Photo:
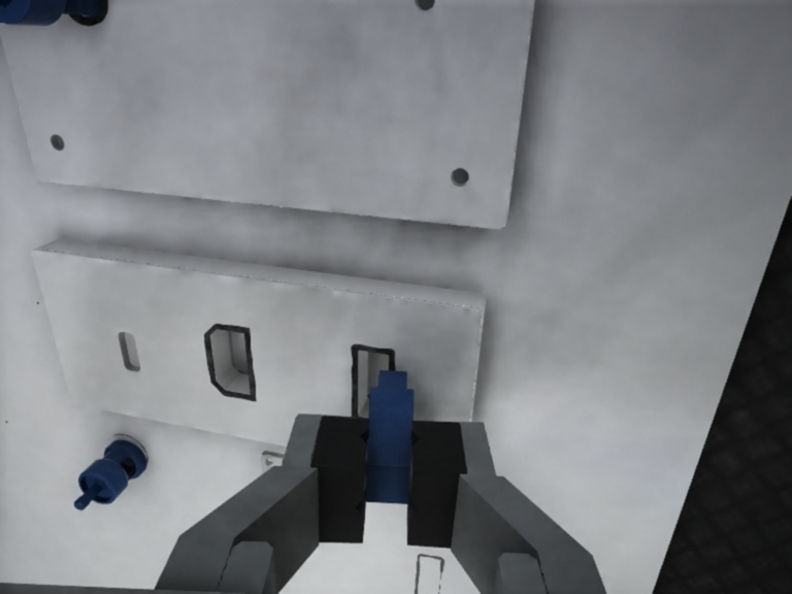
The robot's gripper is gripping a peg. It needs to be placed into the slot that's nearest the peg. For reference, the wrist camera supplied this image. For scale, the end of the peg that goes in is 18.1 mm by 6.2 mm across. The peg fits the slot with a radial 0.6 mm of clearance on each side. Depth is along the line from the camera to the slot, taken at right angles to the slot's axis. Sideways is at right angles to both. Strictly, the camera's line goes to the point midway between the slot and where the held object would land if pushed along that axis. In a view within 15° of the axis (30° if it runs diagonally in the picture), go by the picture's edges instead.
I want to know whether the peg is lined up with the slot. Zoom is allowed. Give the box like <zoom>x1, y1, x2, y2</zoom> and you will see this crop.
<zoom>250, 260, 490, 500</zoom>
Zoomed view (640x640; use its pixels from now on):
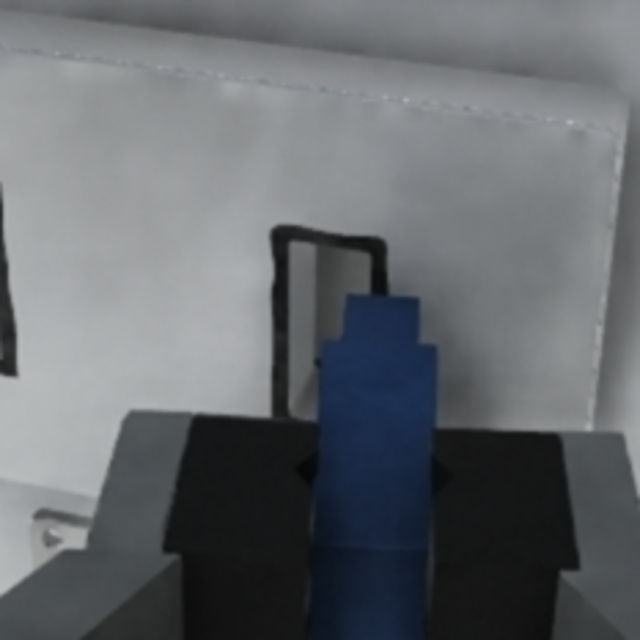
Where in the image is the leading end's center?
(378, 382)
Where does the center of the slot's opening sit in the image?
(327, 339)
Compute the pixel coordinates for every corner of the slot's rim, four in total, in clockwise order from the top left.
(287, 239), (372, 253), (365, 435), (286, 420)
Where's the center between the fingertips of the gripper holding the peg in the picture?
(372, 480)
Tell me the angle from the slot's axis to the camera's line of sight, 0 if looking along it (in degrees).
38°
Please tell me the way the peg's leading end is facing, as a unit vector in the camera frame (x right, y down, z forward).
[0.02, -0.43, 0.90]
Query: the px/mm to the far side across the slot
9.1
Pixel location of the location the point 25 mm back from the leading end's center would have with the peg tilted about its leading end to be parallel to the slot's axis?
(293, 585)
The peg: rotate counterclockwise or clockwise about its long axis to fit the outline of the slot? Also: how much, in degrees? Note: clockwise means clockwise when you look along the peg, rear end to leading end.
0°
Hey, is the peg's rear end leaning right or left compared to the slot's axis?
Right
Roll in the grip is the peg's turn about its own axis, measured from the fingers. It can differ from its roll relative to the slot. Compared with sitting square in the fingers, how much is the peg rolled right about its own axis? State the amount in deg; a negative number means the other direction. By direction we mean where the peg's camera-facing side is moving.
0
